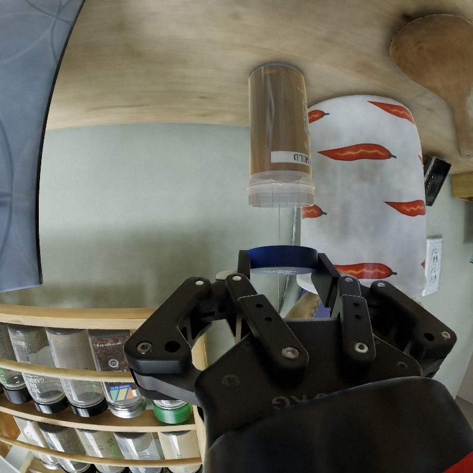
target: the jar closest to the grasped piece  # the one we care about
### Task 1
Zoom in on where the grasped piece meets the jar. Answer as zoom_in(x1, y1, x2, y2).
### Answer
zoom_in(200, 150, 340, 290)
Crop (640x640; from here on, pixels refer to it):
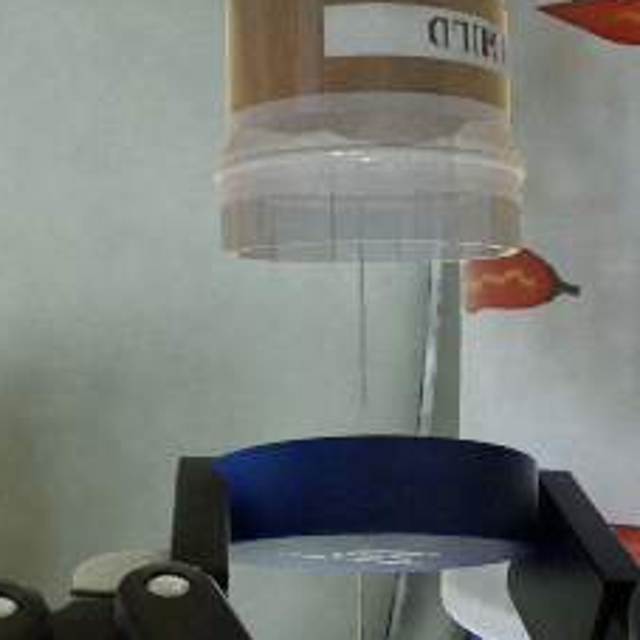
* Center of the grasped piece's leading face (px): (372, 471)
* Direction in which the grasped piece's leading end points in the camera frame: [0.03, -0.97, 0.26]
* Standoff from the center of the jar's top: 32.6 mm
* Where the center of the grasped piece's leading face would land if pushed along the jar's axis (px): (371, 254)
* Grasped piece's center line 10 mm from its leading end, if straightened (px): (372, 536)
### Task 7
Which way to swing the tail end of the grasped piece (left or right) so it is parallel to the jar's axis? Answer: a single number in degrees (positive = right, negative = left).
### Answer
-1
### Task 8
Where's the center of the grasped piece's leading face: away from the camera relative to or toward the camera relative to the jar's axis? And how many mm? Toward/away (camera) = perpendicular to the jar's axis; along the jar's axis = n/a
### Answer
Hard to tell from this view: probably between 1.0 mm toward and 23.0 mm away. I'd look again from closer, or from another side.
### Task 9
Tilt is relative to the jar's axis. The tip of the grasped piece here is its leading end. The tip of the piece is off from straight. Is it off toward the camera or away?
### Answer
away
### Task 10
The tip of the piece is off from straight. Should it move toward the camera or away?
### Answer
toward
